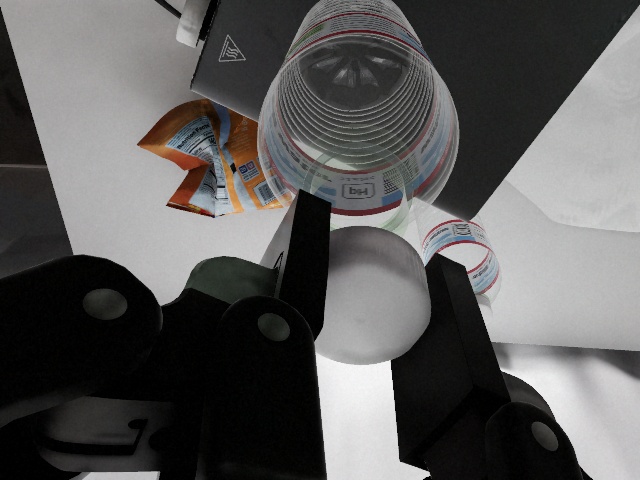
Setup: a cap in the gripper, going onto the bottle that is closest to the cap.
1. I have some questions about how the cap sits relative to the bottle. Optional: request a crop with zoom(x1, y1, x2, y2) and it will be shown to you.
zoom(250, 60, 560, 370)
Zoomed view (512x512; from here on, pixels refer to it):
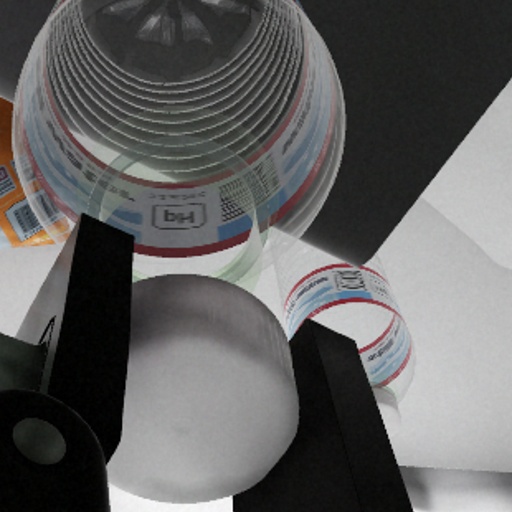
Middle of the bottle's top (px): (177, 225)
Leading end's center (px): (180, 366)
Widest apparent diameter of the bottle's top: 184 px
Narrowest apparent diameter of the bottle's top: 160 px
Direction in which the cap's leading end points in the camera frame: [0.05, -0.54, 0.84]
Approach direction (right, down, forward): [0.06, -0.54, 0.84]
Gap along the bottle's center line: 30.1 mm
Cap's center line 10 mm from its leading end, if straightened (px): (181, 420)
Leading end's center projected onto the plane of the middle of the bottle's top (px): (179, 249)

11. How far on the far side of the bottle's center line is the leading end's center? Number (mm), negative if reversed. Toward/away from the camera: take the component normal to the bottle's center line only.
4.2

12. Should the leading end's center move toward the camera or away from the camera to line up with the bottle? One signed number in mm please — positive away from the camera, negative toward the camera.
-4.2
